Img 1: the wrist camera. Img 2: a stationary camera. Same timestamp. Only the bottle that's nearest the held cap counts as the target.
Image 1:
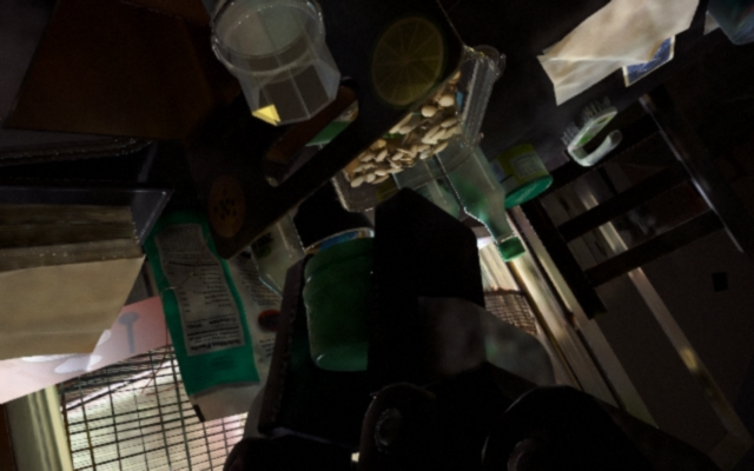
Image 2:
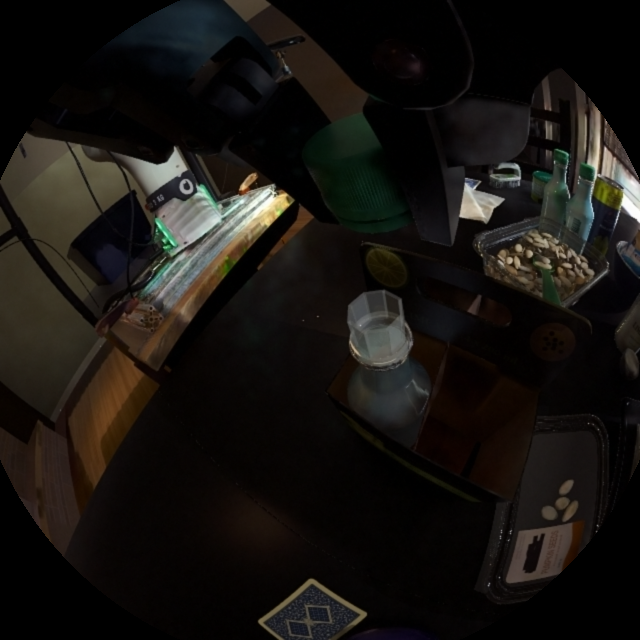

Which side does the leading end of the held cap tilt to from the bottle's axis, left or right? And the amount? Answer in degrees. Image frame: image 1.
Right, 13°
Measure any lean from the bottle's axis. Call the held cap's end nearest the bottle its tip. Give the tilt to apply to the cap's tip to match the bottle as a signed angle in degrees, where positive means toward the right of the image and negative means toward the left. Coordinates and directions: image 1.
-13°
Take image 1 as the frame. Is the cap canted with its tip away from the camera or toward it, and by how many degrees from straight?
Tip away from the camera, 11°
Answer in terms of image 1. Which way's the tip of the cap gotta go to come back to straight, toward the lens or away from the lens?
Toward
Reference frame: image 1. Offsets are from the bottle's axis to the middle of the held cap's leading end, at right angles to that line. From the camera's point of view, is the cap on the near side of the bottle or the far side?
The far side.
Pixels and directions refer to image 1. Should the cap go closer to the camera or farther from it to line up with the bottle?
Closer
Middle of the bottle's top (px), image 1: (296, 94)
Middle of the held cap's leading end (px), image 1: (364, 264)
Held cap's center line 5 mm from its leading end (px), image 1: (367, 286)
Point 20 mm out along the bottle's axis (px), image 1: (330, 171)
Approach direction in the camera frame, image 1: [-0.40, -0.87, 0.29]
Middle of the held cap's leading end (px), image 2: (381, 197)
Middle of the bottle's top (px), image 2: (375, 310)
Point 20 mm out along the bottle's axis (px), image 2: (365, 264)
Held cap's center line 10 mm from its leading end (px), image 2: (369, 164)
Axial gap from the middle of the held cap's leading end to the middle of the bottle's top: 39 mm
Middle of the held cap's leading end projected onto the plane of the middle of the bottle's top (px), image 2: (397, 304)
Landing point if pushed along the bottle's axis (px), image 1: (299, 116)
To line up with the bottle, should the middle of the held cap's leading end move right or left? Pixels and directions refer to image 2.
Left
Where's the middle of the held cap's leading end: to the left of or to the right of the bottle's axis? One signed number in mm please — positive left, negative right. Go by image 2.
-8
